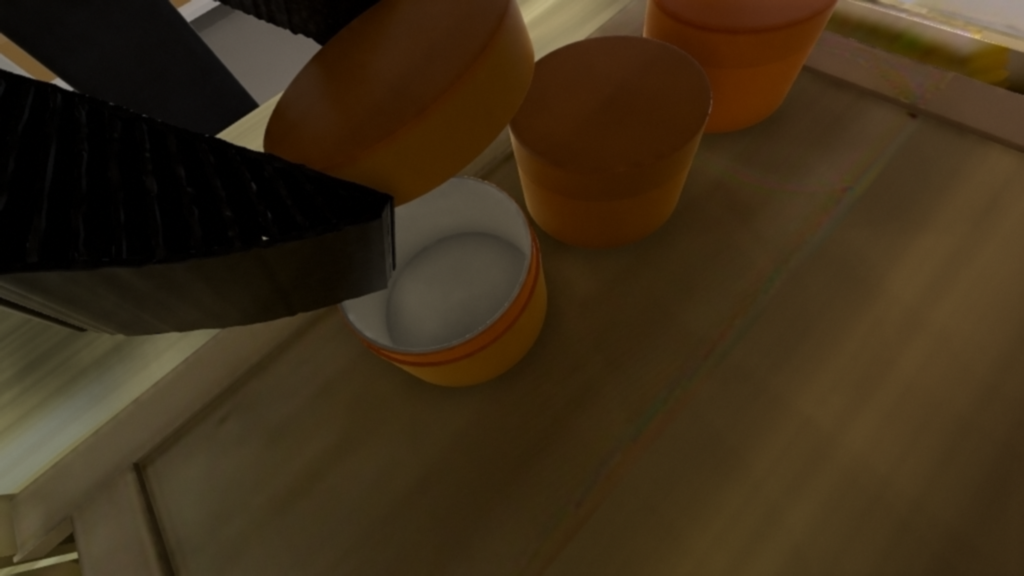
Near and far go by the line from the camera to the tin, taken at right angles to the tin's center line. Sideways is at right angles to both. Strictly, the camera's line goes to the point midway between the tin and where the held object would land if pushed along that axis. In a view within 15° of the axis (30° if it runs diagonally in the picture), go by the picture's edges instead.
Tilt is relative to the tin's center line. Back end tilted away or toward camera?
away
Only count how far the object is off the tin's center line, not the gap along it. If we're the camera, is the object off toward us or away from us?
away from us
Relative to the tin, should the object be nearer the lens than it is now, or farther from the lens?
Nearer
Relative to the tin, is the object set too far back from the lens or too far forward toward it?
Too far back from the lens, 14 mm.
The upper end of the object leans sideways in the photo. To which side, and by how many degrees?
Left, 10.7°
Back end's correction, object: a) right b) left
a
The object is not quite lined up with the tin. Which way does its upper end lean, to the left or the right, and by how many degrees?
To the left, 10.7°
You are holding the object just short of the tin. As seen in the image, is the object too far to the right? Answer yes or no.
Yes
